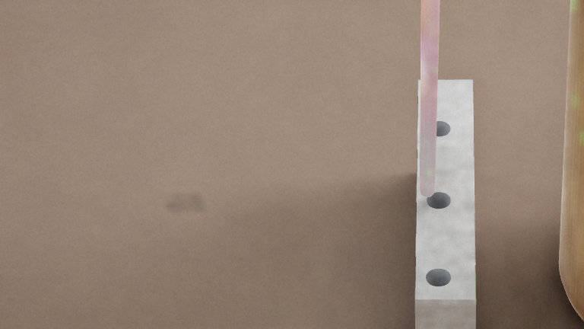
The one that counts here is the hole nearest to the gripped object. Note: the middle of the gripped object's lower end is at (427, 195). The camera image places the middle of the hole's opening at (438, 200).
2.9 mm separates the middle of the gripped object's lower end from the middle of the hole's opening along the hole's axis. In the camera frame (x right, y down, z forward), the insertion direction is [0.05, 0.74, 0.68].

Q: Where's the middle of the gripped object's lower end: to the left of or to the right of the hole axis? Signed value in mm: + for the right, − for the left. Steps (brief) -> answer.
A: Leading end at (427, 195), hole at (438, 200)
Gap along the axis ≈ 2.9 mm
Pushed straight in, it lands at (427, 202)
Its miss has a component of 11.4 px to the left
Scale that way ≈ 3.24 px/mm
Offset = 11.4 / 3.24 = 3.5 mm
Answer: -3.5
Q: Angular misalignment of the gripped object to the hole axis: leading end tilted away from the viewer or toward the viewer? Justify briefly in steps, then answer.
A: If it were straight, the gripped object would be seen about 47° from end-on
It's seen about 61° from end-on
Its back end leans 61 - 47 = 14° away from the viewer, so its leading end points toward the viewer
Answer: toward
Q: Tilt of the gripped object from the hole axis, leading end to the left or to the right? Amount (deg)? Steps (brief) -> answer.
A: Leading end at (427, 195)
50 mm back along its center line: (429, 48)
If it were straight, that would be at (426, 70)
The difference has a component of 3.3 px to the right
At about 3.4 px/mm, that's 3.3 / 3.4 = 1.0 mm
Its back end leans asin(1.0 / 50) = 1° that way, so its leading end points to the left
Answer: left, 1°
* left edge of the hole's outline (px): (426, 200)
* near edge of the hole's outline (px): (438, 208)
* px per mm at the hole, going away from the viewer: 2.2
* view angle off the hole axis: 46°
